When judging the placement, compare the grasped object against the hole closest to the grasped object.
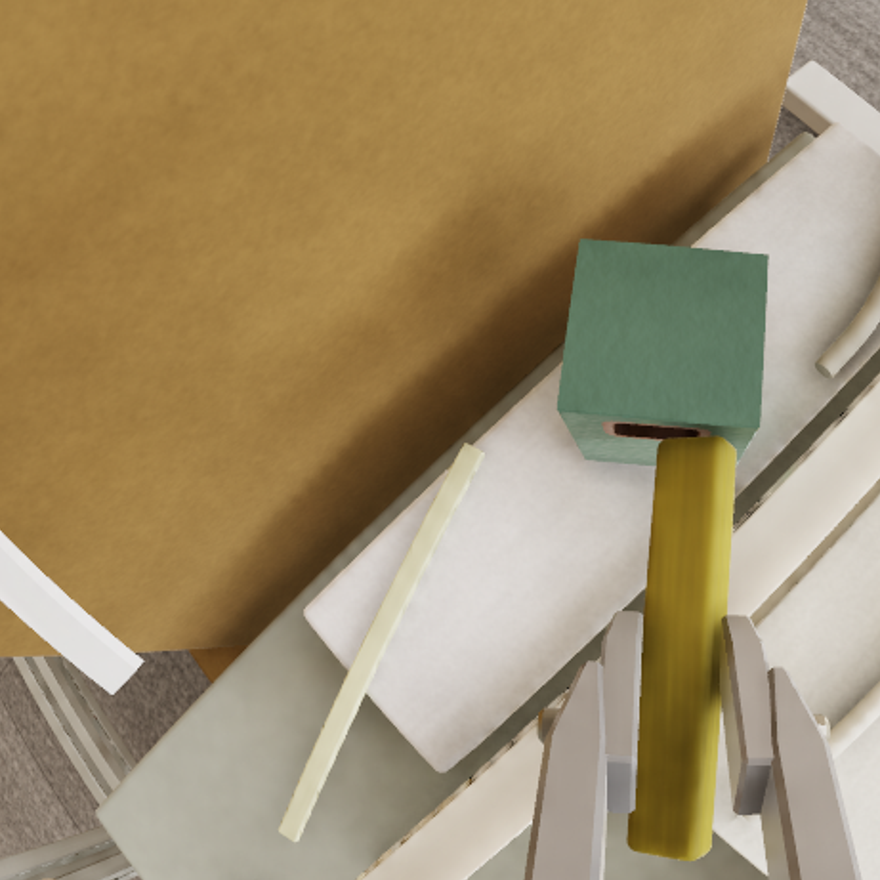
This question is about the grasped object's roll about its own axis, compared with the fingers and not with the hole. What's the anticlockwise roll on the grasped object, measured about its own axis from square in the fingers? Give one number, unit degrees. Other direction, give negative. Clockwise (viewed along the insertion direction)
+27
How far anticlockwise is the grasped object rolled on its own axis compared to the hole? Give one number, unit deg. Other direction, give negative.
+25
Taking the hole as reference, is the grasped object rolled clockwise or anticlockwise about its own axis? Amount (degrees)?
Anticlockwise, 25 deg
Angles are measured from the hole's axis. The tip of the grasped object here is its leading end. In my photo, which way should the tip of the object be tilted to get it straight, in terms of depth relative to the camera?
Toward the camera
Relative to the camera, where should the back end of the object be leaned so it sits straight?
Away from the camera
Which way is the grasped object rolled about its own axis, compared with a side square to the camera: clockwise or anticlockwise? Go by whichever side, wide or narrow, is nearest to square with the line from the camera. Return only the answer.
Anticlockwise
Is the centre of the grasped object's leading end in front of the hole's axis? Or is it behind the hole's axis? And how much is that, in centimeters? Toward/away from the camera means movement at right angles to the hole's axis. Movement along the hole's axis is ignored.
Can't tell exactly from this view: probably between 0.70 cm in front and 0.30 cm behind. A closer look or another angle would help.
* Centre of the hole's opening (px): [656, 432]
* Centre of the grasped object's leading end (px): [697, 440]
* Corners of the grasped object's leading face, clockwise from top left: [656, 436], [723, 432], [738, 445], [674, 448]
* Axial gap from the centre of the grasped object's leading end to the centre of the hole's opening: 0.20 cm
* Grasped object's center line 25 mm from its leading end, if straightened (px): [690, 537]
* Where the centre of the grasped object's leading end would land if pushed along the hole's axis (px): [698, 433]
